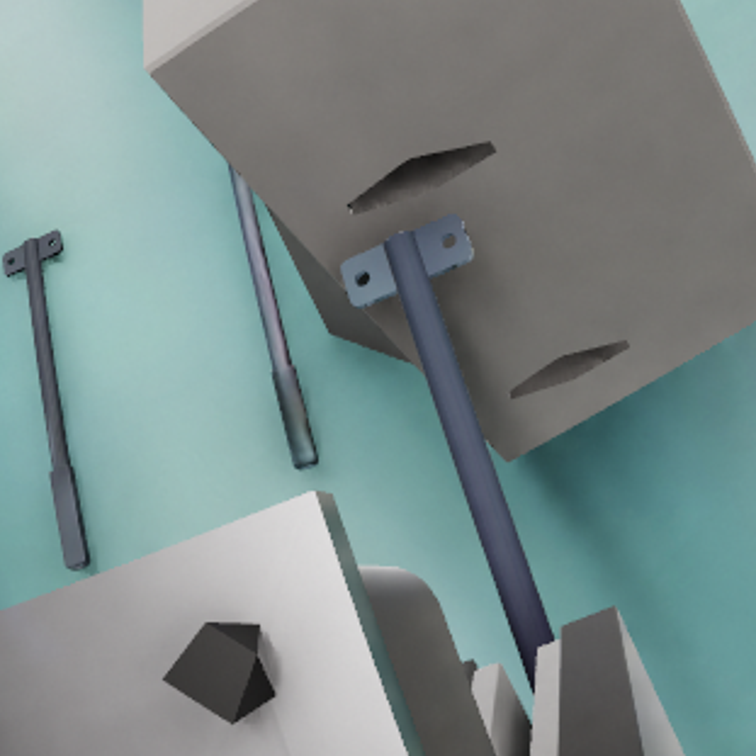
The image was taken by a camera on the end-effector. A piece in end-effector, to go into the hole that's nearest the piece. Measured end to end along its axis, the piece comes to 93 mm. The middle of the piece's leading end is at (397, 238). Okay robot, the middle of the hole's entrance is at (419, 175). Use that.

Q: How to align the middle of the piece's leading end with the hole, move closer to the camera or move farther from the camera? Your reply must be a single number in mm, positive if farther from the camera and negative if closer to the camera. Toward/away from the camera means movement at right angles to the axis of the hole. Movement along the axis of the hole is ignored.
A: -7
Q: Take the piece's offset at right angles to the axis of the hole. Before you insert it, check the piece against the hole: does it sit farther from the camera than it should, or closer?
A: Farther
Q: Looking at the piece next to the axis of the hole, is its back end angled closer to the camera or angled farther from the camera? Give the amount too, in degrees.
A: Farther, 21 deg
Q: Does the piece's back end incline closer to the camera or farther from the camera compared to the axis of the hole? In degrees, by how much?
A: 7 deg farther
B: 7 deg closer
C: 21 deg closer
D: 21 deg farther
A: D
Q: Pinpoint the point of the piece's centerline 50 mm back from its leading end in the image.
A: (514, 581)
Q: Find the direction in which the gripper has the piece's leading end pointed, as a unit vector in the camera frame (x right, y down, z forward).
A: [-0.32, -0.84, 0.45]
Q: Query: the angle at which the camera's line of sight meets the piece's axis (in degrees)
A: 61 deg
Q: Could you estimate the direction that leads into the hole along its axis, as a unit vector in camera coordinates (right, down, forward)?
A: [-0.27, -0.63, 0.73]
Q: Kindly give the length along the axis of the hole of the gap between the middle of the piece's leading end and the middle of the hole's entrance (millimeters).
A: 2 mm
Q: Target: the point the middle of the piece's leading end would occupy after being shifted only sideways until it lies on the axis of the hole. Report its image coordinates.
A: (423, 186)
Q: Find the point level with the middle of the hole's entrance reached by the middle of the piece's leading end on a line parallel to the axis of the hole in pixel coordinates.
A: (394, 227)
